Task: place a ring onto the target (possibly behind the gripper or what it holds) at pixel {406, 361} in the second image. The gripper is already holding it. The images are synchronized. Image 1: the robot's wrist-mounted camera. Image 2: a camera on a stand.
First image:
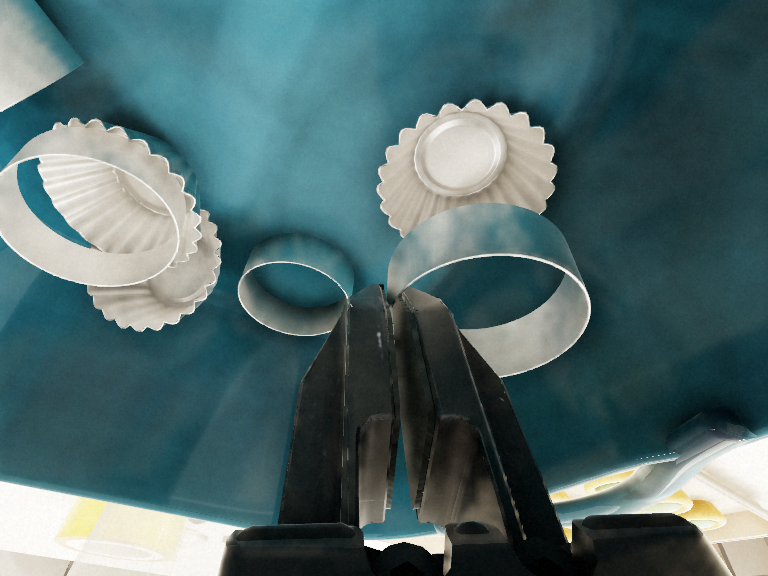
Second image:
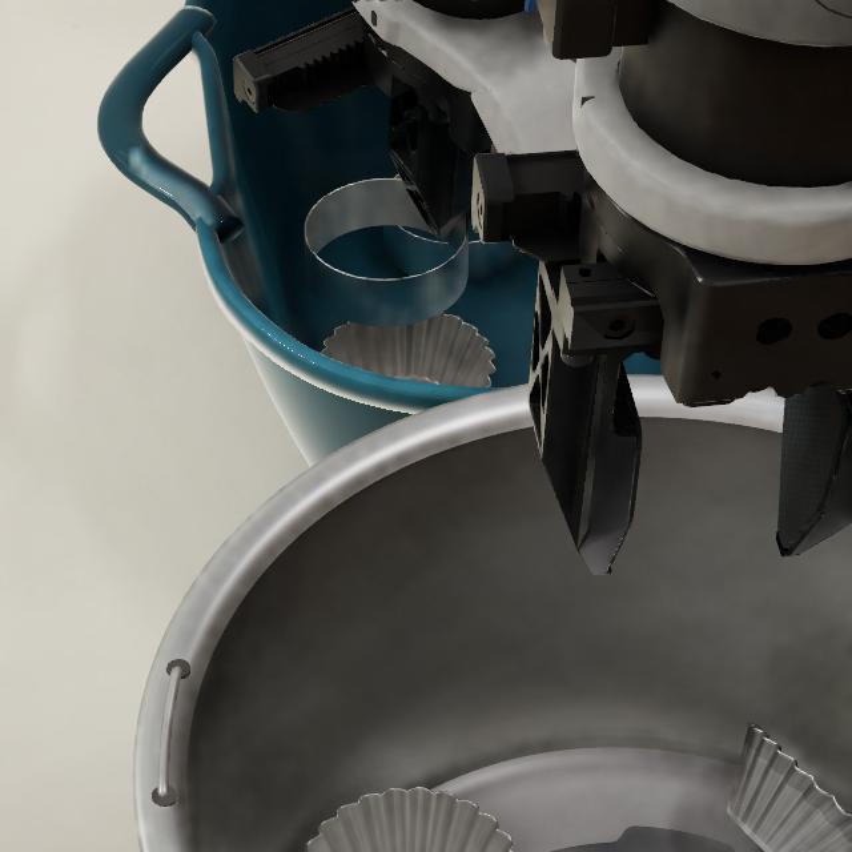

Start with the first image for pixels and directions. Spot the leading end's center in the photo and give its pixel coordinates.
x=476, y=276
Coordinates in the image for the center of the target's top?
x=464, y=190
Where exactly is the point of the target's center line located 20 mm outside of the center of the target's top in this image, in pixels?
x=470, y=232
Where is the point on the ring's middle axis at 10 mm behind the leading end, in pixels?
x=480, y=304
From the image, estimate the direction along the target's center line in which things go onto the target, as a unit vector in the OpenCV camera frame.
[0.06, -0.73, 0.68]
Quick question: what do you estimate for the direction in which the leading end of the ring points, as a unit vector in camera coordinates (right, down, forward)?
[0.04, -0.73, 0.69]
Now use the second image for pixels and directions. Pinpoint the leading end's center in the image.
x=387, y=274
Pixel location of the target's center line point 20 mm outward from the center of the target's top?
x=406, y=310
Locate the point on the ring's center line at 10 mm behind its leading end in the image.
x=386, y=247
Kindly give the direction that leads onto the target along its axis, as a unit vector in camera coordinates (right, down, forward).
[-0.01, 0.73, 0.68]
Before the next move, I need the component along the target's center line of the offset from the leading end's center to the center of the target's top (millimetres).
29.7
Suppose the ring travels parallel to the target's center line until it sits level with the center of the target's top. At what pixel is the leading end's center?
x=387, y=351
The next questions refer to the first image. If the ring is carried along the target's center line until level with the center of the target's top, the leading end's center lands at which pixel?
x=467, y=210
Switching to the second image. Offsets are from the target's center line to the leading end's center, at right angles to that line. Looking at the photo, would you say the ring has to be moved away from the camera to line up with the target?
No
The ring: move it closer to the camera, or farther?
Closer
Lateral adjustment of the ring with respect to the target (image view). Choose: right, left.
Right
